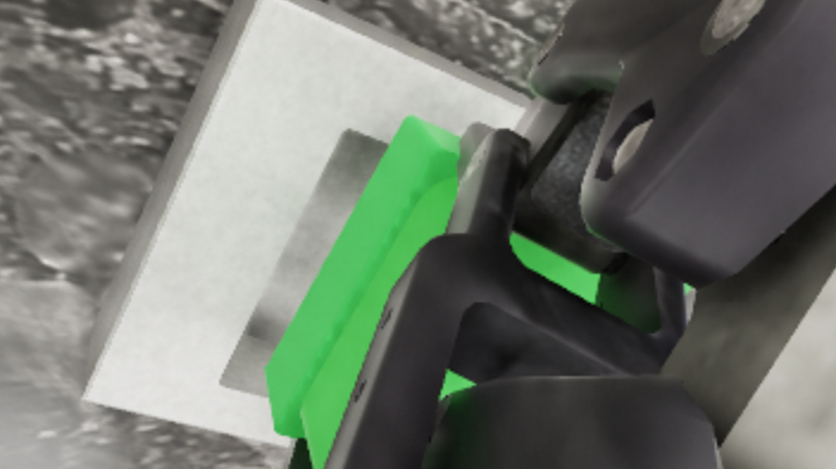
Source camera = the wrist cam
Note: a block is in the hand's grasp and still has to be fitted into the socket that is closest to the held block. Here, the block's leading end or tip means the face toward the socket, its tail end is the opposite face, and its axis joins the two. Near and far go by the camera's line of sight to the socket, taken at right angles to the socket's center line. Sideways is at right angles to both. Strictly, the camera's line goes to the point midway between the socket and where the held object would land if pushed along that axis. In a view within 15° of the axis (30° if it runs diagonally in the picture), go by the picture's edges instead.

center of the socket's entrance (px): (346, 285)
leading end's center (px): (396, 273)
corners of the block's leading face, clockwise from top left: (407, 111), (535, 171), (387, 409), (261, 373)
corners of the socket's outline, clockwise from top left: (345, 126), (482, 181), (348, 419), (216, 385)
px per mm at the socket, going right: 4.7
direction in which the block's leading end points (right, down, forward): [-0.21, -0.39, 0.90]
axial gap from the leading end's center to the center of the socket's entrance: 7 mm
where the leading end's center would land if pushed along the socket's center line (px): (387, 256)
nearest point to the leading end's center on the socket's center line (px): (354, 303)

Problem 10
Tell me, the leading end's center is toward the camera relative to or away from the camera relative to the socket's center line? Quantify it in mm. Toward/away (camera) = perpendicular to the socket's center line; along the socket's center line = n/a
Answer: toward, 2 mm

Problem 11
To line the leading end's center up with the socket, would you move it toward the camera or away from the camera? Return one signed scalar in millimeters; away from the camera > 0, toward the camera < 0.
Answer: 2

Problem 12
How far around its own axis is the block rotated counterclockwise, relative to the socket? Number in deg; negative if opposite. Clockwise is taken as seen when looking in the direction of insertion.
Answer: -2

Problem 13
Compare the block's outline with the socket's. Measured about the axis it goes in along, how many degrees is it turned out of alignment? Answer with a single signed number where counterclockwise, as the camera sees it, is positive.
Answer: -2 degrees

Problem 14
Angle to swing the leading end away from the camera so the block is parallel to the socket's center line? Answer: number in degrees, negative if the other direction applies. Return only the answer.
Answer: 1

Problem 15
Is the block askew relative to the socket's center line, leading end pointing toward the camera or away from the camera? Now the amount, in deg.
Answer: toward, 1°
